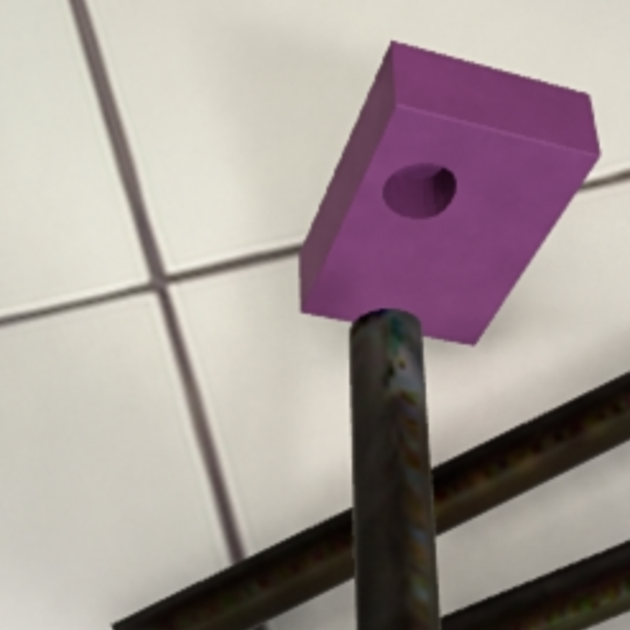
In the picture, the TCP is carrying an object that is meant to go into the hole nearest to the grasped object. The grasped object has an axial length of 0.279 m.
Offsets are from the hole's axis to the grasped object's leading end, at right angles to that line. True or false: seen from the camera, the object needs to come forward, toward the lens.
True
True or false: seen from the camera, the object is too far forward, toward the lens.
False
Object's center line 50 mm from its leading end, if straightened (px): [397, 512]
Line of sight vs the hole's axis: 45°
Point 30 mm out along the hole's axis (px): [428, 285]
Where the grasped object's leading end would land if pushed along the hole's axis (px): [380, 223]
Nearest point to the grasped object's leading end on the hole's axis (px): [430, 302]
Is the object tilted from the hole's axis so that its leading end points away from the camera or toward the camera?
Away
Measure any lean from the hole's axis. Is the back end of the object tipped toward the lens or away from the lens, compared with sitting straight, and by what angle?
Toward the lens, 3°
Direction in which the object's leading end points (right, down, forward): [-0.04, -0.84, 0.55]
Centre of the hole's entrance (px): [421, 191]
